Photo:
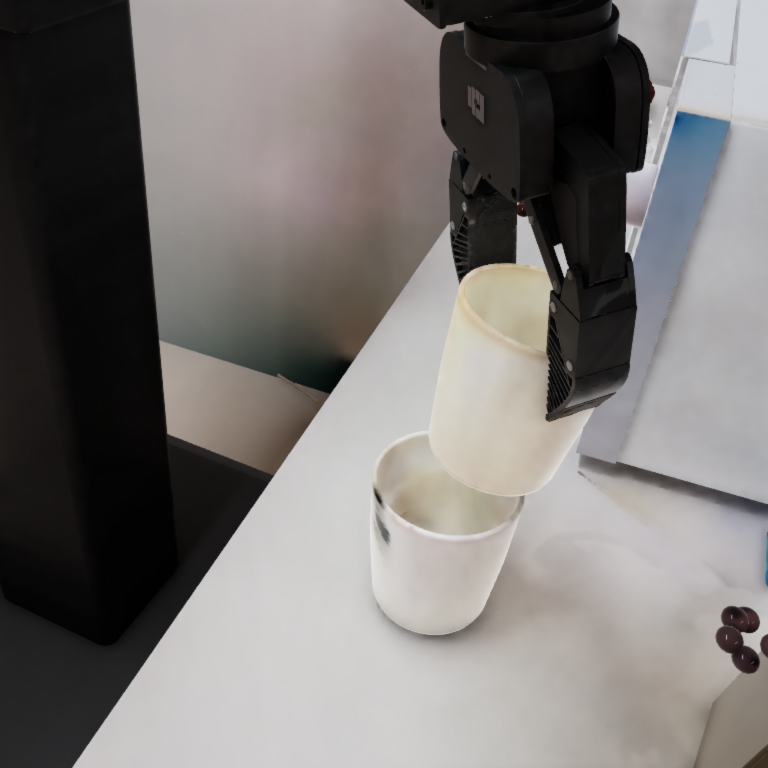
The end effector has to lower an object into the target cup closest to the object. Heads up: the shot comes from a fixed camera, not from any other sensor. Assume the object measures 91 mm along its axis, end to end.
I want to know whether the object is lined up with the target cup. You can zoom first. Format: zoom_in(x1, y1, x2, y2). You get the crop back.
zoom_in(360, 250, 690, 580)
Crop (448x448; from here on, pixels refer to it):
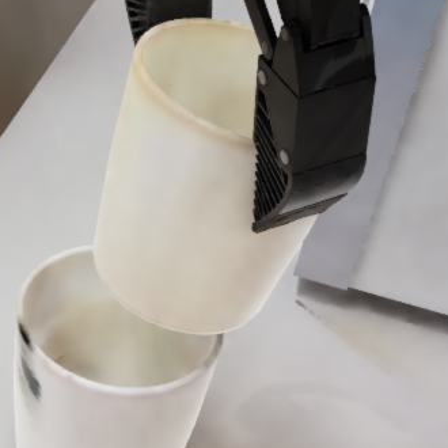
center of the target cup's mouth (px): (120,312)
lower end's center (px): (175,277)
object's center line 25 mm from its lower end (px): (195,227)
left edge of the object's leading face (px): (94,252)
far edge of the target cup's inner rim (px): (134,250)
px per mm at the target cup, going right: 2.6
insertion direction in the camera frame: [-0.08, 0.78, 0.62]
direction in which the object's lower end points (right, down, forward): [-0.21, 0.79, 0.58]
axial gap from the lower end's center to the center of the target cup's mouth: 17 mm
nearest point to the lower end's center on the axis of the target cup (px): (126,280)
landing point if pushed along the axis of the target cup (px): (168,309)
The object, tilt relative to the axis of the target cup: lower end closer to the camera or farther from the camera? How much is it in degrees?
4° closer
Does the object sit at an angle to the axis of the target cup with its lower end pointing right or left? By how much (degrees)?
7° left
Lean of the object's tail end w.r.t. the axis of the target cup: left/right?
right
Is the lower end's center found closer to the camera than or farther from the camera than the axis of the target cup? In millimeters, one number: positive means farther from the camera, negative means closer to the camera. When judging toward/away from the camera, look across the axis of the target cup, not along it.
7
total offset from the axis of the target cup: 20 mm
